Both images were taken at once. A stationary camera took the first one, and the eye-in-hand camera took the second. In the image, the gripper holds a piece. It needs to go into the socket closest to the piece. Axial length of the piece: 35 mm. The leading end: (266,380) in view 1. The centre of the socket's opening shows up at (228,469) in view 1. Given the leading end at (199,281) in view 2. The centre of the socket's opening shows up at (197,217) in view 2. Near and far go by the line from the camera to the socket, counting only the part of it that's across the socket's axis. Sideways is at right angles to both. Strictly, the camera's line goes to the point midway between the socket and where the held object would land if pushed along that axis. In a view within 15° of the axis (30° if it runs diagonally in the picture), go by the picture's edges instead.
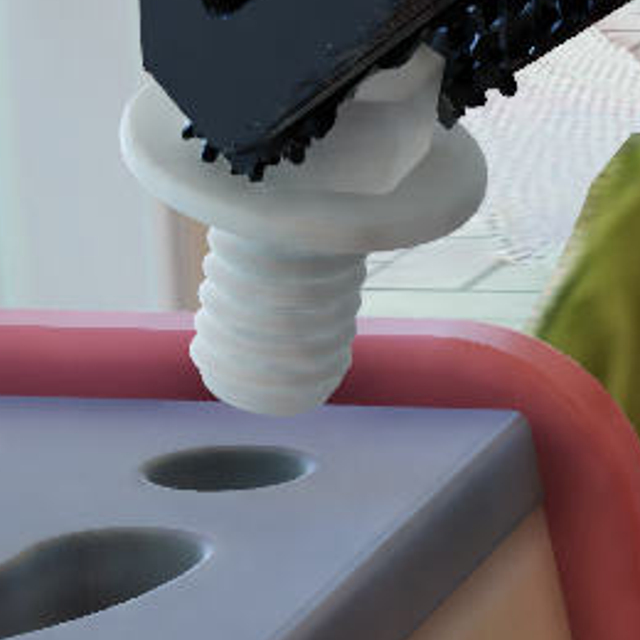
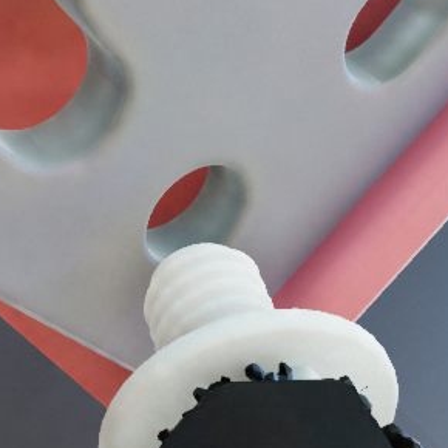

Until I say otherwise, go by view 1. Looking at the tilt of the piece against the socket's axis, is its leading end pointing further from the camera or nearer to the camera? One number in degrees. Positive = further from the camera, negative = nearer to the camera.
16.1
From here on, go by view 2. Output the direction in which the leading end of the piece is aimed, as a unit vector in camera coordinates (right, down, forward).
[-0.26, -0.65, 0.72]
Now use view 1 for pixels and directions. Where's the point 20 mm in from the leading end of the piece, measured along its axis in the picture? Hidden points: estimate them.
(297,193)
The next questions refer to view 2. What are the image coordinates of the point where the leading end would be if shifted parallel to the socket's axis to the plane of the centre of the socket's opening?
(159,240)
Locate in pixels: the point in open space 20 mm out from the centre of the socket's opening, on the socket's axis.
(289,304)
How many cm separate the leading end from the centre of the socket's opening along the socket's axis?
0.95 cm
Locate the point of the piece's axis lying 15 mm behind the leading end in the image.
(231,367)
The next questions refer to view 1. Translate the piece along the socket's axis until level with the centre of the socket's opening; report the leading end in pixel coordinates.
(272,478)
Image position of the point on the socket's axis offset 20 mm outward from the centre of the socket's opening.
(214,264)
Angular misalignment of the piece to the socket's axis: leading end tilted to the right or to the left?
left
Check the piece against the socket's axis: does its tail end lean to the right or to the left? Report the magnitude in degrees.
right, 11.5°
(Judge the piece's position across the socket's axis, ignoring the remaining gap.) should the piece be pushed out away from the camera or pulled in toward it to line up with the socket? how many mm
pushed out away from the camera, 4.5 mm
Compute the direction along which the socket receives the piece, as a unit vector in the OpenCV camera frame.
[0.06, 0.98, 0.21]
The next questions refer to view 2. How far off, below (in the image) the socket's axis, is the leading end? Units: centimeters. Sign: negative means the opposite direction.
0.57
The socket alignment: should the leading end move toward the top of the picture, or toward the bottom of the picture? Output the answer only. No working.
up
